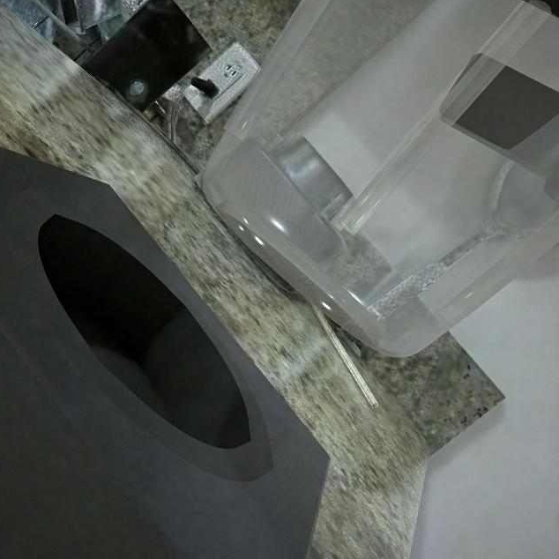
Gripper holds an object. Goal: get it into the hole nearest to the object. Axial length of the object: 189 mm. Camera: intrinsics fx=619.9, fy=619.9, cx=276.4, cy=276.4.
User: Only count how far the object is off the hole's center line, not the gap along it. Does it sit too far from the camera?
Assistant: No.

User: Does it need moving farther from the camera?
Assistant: Yes.

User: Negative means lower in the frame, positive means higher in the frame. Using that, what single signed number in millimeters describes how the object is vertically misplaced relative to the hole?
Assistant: -13.5 mm

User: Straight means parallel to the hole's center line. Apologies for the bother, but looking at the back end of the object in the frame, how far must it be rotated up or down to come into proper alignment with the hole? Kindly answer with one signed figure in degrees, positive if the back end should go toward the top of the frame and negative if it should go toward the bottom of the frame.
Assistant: -8°
